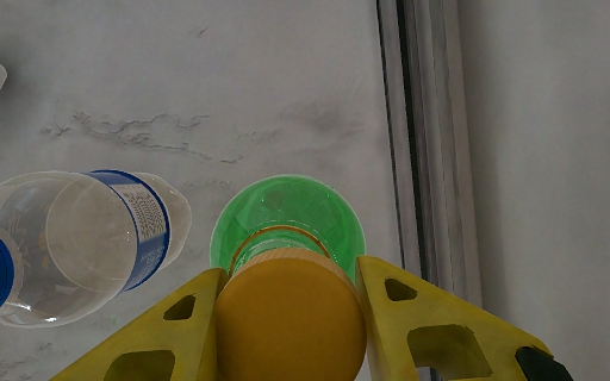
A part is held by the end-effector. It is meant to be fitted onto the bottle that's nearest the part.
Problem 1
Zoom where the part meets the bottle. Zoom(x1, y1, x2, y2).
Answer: zoom(190, 121, 450, 381)
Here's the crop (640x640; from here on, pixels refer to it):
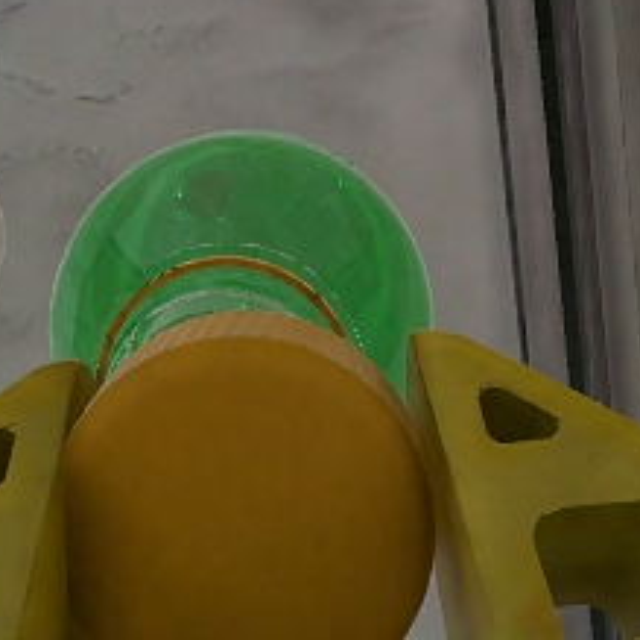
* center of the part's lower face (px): (247, 487)
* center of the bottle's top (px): (219, 414)
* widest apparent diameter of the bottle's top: 241 px
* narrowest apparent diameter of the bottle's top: 235 px
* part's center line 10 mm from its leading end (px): (240, 525)
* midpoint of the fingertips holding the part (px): (238, 372)
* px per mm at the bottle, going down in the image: 9.6
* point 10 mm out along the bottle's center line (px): (213, 440)
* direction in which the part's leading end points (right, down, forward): [0.02, -0.01, 1.00]

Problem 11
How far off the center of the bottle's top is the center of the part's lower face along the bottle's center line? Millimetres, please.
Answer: Hard to tell from nearly end-on: probably 20 to 33 mm. A side view would help.
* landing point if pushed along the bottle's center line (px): (255, 422)
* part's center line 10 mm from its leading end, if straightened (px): (242, 528)

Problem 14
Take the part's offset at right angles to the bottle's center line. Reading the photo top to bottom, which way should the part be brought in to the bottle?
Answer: Toward the top

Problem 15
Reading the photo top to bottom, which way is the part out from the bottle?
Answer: Toward the bottom
